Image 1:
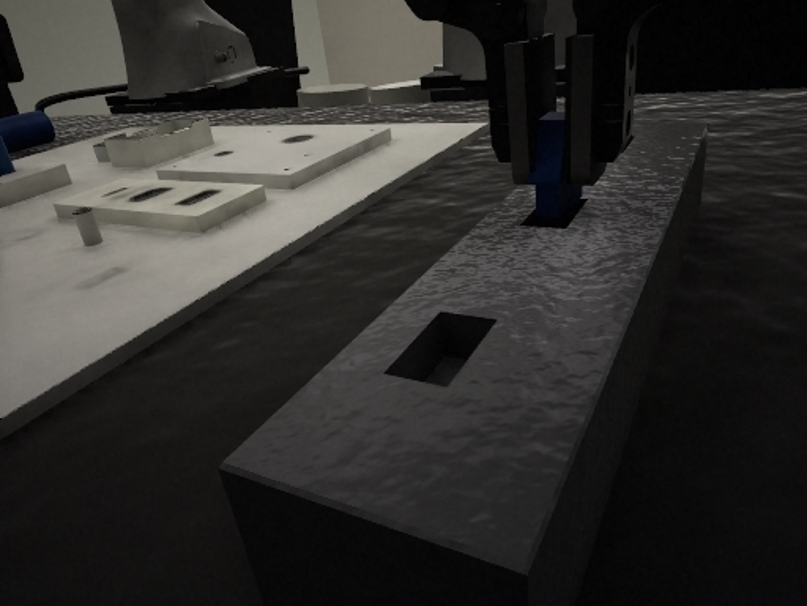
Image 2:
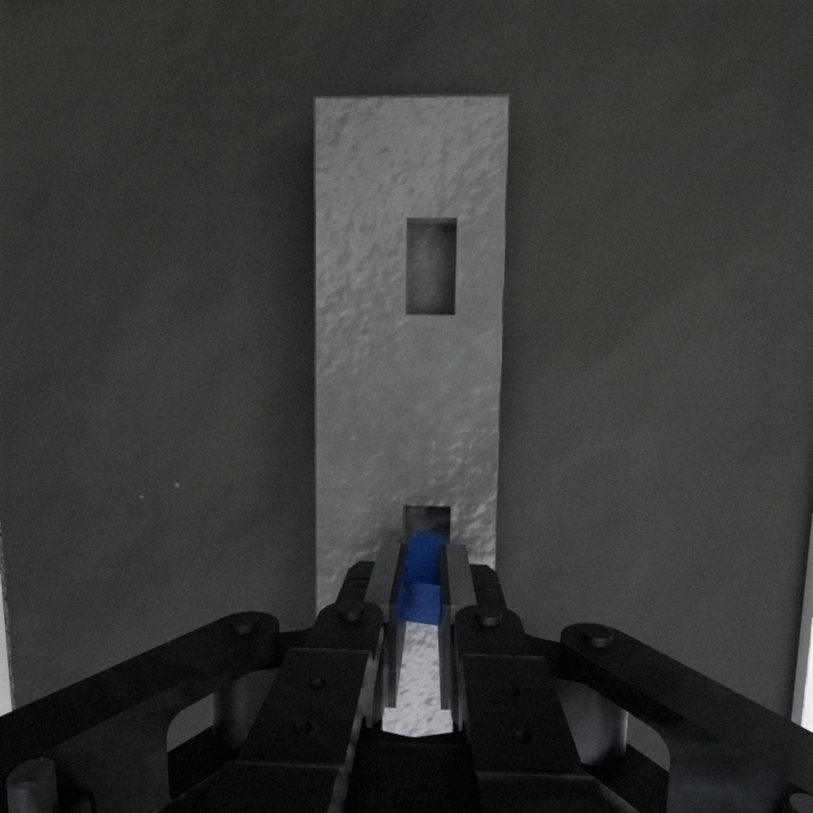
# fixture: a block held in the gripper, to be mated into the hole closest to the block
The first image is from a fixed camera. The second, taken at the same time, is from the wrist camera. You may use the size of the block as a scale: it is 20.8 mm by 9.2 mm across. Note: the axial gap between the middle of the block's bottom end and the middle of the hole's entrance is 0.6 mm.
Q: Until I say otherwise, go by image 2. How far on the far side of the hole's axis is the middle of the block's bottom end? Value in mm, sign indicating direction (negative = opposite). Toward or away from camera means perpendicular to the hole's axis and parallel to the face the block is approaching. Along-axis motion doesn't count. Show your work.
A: Image 2: leading end at [424, 563], hole at [426, 549]
Image 1: leading end at [559, 205], hole at [554, 211]
Let g be the gap along the axis, d the offset away from image 2's camera, and s the offset to the right in image 2
s ≈ -0.2 mm
In image 2 it looks 3.6 mm out along the axis: 0.34 g + 0.94 d = 3.6
In image 1 it looks 1.7 mm out along the axis: 0.94 g + 0.32 d + 0.12 s = 1.7
Solving: g = 0.6 mm, d = 3.6 mm
Final answer: 3.6
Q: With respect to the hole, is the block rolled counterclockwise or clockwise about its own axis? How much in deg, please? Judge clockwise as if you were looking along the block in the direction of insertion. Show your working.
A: Across its leading end, its midline runs from [412, 561] to [436, 565]
Matched to the hole, that would run from [412, 563] to [436, 563]
So it's rolled about 7° clockwise
Final answer: 7 deg clockwise
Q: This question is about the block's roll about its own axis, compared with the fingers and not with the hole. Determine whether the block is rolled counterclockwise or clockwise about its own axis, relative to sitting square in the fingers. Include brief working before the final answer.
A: Across its leading end, its midline runs from [412, 561] to [436, 565]
Square in the fingers, that would run from [412, 563] to [436, 563]
So it's rolled about 7° clockwise
Final answer: clockwise
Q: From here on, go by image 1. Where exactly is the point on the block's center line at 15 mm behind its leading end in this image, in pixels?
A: [558, 154]
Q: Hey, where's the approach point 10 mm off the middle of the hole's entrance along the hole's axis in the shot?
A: [554, 177]
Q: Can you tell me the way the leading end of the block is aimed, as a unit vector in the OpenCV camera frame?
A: [0.14, 0.88, 0.46]
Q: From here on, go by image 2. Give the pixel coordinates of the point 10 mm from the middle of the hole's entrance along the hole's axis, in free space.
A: [424, 563]
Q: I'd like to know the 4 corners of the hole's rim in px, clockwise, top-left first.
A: [403, 505], [450, 506], [448, 594], [401, 592]
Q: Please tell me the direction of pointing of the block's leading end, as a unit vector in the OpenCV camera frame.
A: [0.05, -0.10, 0.99]
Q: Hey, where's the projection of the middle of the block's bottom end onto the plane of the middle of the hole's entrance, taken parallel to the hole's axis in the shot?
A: [424, 562]
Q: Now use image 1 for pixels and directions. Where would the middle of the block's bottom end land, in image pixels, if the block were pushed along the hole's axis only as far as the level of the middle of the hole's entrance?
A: [560, 207]
